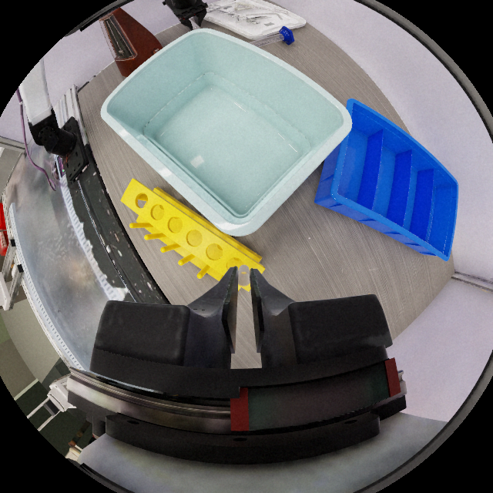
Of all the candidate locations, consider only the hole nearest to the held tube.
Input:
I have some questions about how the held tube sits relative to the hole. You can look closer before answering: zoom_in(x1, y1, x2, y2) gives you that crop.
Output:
zoom_in(190, 240, 290, 340)
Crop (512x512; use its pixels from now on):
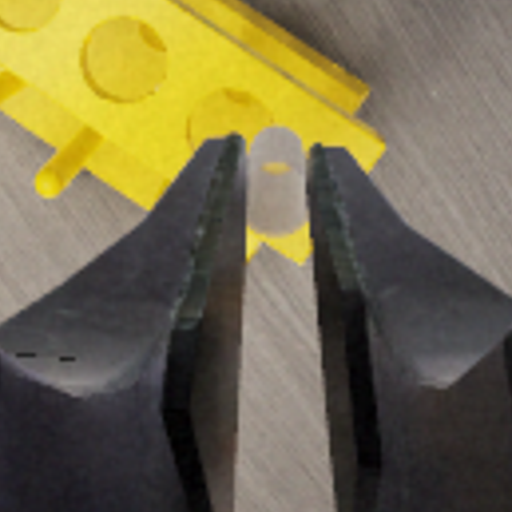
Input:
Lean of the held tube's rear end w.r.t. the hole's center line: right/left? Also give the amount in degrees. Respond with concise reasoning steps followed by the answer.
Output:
Leading end at [277, 149]
50 mm back along its center line: [275, 176]
If it were straight, that would be at [273, 214]
The difference has a component of 2.8 px right
At about 5.77 px/mm, that's 2.8 / 5.77 = 0.5 mm
Its rear end leans asin(0.5 / 50) = 1° that way, so its leading end points left
So: right, 1°
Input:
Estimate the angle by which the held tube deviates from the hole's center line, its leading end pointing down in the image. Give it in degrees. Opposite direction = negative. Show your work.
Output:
Leading end at [277, 149]
50 mm back along its center line: [275, 176]
If it were straight, that would be at [273, 214]
The difference has a component of 36.5 px up in the image
At about 5.53 px/mm, that's 36.5 / 5.53 = 6.6 mm
Its rear end leans asin(6.6 / 50) = 8° that way, so its leading end points down in the image
So: 8
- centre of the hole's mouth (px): [230, 132]
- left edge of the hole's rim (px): [186, 131]
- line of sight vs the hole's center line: 13°
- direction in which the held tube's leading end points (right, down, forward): [-0.01, 0.02, 1.00]
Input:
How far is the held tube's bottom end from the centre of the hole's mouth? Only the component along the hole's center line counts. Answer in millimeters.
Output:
Unclear from nearly end-on: about 10 to 36 mm. A side view would help.
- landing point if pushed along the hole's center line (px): [278, 126]
